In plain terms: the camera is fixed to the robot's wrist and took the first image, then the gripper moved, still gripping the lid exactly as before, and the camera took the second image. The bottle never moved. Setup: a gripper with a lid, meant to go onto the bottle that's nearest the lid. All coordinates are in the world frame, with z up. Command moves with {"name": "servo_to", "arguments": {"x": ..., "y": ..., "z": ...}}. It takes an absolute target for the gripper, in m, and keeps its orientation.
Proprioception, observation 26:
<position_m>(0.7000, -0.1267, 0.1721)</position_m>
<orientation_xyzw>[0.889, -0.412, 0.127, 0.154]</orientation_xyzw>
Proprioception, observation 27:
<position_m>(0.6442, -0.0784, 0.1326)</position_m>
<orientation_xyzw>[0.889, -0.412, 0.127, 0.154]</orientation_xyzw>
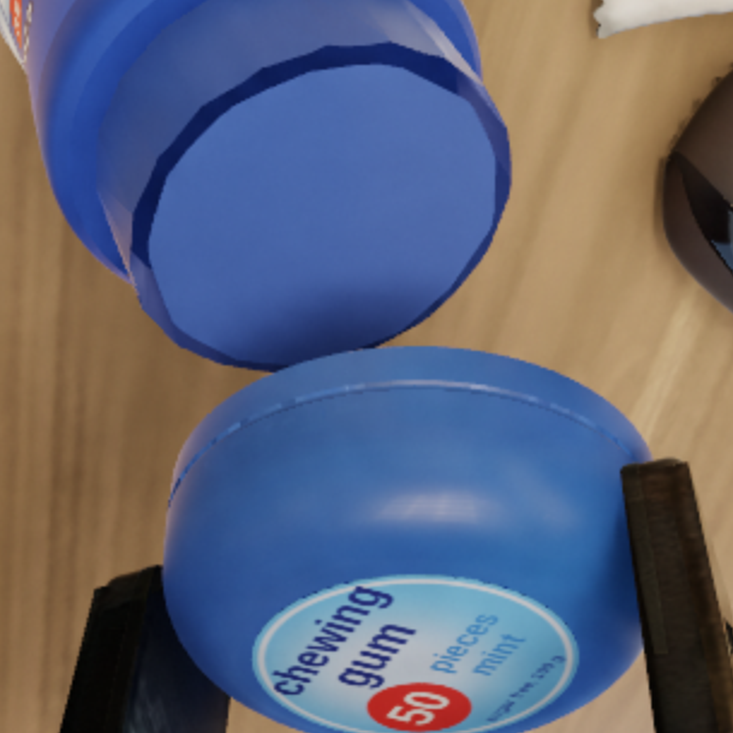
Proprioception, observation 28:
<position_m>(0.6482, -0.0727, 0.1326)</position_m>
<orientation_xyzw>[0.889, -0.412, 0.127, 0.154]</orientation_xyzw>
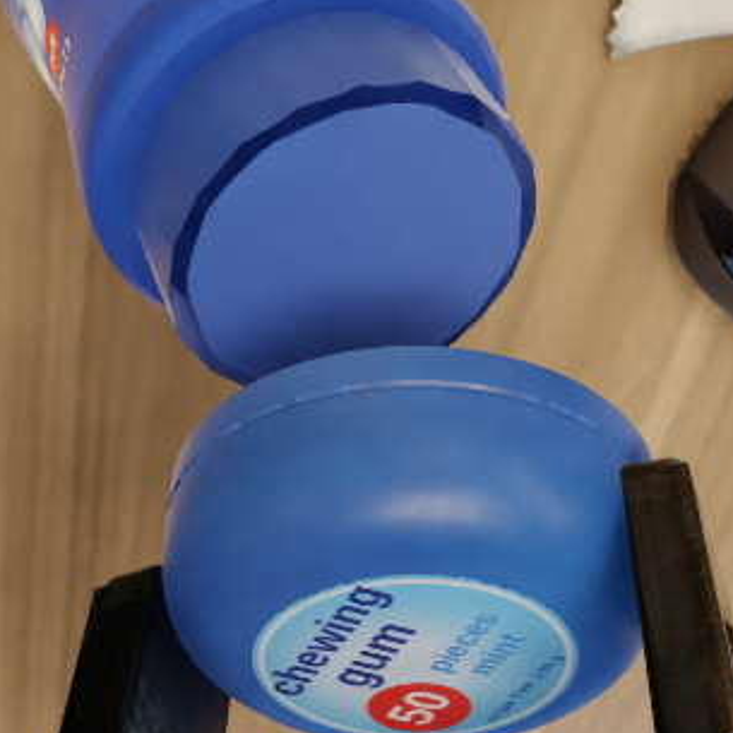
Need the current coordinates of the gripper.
(0.6482, -0.0727, 0.1326)

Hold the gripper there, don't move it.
{"name": "servo_to", "arguments": {"x": 0.6482, "y": -0.0727, "z": 0.1326}}
